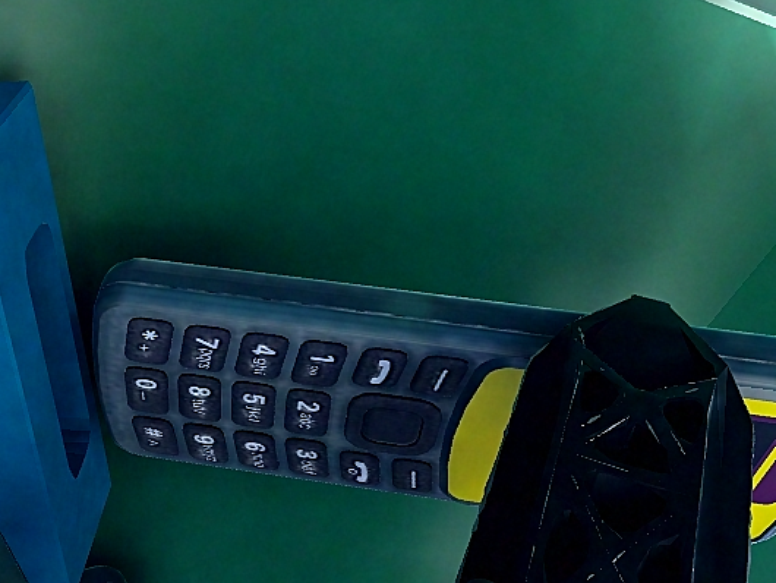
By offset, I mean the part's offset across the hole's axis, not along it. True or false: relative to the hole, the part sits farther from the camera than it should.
True
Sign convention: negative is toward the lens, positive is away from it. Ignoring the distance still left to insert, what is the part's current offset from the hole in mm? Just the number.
12
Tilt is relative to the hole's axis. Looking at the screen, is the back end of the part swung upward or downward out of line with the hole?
downward
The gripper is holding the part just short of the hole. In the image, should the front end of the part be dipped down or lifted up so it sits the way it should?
down
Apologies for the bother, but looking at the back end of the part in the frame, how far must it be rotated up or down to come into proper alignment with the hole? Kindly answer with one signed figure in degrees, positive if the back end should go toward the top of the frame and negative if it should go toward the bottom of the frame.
+6.6°
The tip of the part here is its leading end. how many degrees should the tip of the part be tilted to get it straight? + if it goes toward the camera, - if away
-4.6°
